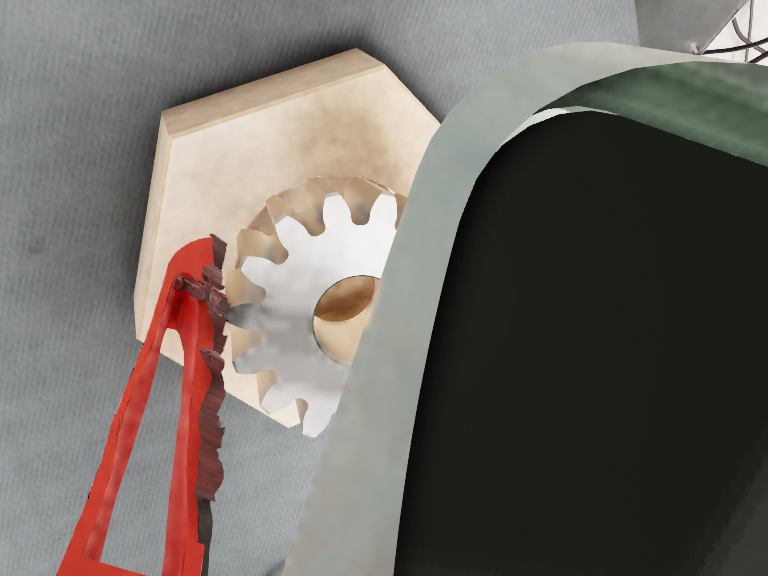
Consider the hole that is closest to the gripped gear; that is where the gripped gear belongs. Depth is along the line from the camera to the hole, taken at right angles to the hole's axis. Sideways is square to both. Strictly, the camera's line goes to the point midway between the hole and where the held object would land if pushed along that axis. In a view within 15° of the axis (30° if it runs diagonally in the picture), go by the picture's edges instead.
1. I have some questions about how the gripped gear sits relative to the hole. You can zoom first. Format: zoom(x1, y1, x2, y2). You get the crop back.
zoom(120, 0, 530, 410)
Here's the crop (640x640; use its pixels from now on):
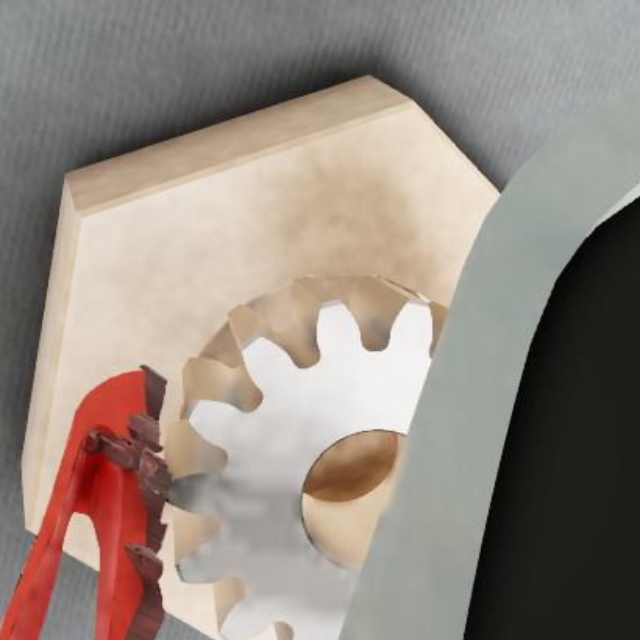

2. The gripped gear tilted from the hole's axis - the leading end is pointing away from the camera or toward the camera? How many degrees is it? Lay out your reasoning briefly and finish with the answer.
Leading end at (338, 443)
20 mm back along its center line: (365, 487)
If it were straight, that would be at (387, 524)
The difference has a component of 39.0 px toward the camera
At about 7.54 px/mm, that's 39.0 / 7.54 = 5.2 mm
Its tail end leans asin(5.2 / 20) = 15° that way, so its leading end points away from the camera
Answer: away, 15°

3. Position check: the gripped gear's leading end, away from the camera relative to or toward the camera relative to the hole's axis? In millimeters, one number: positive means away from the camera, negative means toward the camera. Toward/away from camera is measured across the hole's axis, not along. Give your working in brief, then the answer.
Leading end at (338, 443), hole at (331, 415)
Gap along the axis ≈ 20.3 mm
Pushed straight in, it lands at (299, 379)
Its miss has a component of 46.9 px toward the camera
Scale that way ≈ 6.21 px/mm
Offset = 46.9 / 6.21 = 7.6 mm
Answer: -7.6
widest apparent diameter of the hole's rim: 299 px
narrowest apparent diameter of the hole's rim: 259 px
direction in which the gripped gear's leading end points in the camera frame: [-0.21, -0.24, 0.95]
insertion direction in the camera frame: [-0.32, -0.45, 0.83]
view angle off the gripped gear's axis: 16°
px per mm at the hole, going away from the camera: 6.1
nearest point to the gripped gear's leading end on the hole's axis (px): (372, 482)
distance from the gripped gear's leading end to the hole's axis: 7.6 mm
